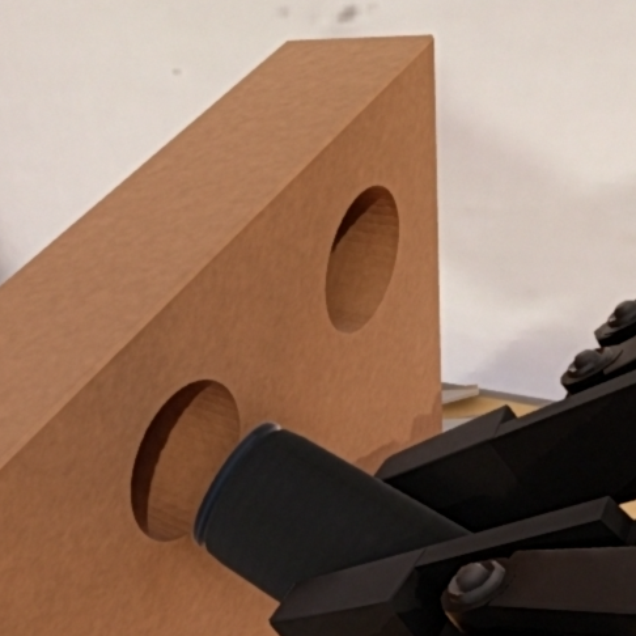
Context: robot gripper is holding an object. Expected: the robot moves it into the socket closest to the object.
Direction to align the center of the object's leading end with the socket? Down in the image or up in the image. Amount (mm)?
Up, 0.3 mm
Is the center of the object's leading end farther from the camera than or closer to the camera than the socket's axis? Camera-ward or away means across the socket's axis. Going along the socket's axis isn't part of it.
Farther
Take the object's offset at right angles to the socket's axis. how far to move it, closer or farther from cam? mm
closer, 3.2 mm
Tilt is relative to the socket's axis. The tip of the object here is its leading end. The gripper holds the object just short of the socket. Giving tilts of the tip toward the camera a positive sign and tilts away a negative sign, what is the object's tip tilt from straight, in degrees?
+16.4°
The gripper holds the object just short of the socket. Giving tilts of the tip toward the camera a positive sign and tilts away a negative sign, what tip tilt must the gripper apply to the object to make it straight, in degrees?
-16.4°
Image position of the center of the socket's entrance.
(189, 462)
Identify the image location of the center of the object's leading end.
(233, 482)
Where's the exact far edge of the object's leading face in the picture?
(249, 485)
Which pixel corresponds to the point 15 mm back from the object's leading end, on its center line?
(329, 542)
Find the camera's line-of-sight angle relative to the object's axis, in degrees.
76.2°
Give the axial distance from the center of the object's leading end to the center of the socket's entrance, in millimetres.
5.8 mm
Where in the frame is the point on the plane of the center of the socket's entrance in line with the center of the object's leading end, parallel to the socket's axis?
(200, 469)
